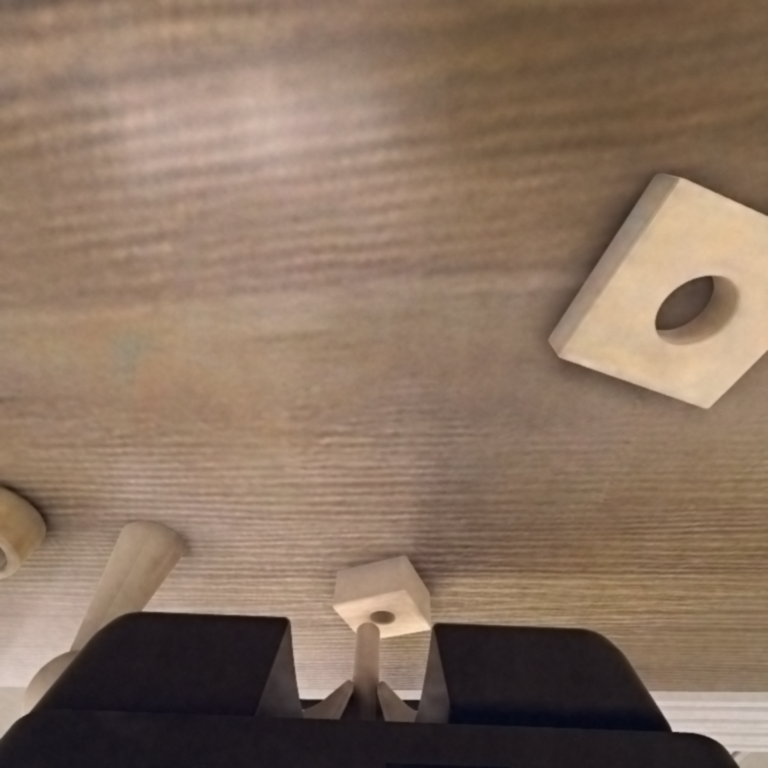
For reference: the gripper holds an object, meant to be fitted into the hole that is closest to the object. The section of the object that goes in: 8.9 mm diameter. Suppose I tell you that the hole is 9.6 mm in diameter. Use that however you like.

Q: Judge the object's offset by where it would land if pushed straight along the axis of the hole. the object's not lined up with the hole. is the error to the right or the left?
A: to the left
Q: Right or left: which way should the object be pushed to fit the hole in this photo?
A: It should be pushed to the right.
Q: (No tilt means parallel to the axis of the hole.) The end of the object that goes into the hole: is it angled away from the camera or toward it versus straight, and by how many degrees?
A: Away from the camera, 18°
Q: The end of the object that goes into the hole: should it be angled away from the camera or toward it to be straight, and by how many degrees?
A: Toward the camera, 18°
